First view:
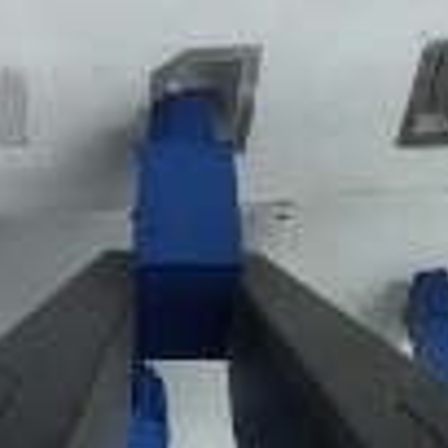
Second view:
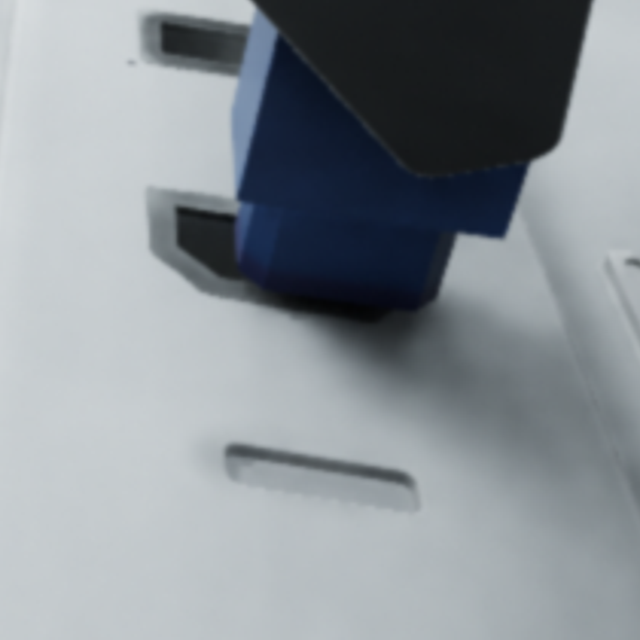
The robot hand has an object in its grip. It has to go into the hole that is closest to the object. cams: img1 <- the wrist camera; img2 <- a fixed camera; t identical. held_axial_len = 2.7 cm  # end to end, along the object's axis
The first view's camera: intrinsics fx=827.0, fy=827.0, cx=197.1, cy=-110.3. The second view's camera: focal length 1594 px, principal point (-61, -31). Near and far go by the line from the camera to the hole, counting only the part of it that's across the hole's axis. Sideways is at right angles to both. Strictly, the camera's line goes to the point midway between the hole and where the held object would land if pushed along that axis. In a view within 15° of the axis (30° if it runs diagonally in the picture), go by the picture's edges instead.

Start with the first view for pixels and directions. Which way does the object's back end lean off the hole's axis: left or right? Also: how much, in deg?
4 degrees left
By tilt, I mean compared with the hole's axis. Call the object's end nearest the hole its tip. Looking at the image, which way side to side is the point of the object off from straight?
Right
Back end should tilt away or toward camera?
away
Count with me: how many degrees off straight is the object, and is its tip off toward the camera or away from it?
2 degrees, away from the camera.
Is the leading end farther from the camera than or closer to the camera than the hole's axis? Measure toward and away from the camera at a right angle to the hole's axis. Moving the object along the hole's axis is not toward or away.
farther
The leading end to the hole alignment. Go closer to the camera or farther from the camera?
closer
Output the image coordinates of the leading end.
(179, 133)
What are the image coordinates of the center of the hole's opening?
(202, 105)
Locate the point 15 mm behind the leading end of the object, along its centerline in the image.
(181, 226)
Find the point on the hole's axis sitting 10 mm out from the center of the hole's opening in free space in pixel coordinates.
(210, 164)
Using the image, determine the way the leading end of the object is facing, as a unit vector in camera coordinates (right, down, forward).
[-0.04, -0.55, 0.83]
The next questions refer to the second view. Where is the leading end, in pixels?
(334, 269)
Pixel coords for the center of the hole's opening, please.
(280, 254)
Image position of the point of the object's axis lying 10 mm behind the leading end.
(360, 177)
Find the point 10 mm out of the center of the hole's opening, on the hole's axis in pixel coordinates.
(306, 159)
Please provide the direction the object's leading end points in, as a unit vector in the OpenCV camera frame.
[-0.09, 0.86, 0.51]
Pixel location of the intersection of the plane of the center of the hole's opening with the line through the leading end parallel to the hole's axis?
(330, 284)
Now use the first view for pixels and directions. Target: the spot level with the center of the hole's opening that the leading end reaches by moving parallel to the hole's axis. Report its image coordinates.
(178, 124)
